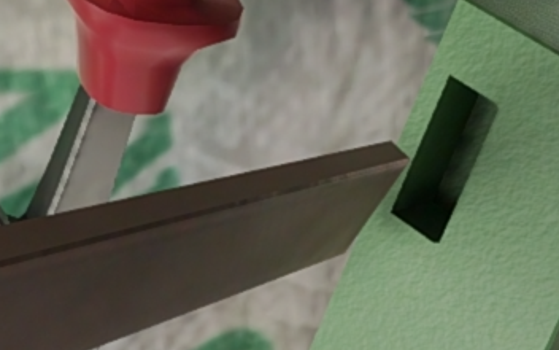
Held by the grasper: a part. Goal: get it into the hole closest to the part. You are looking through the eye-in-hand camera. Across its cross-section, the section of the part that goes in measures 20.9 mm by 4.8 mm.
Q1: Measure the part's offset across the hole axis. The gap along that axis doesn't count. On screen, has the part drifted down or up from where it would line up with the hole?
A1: Down
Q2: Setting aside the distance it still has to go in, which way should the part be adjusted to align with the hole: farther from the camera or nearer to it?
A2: Nearer
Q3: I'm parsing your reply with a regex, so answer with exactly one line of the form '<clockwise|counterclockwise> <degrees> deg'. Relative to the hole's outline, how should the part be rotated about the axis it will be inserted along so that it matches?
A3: counterclockwise 11 deg
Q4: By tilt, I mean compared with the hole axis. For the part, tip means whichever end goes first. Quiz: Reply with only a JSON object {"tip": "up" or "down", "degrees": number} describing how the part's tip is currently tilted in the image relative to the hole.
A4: {"tip": "up", "degrees": 2}
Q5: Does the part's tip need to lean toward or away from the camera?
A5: It needs to lean toward the camera.
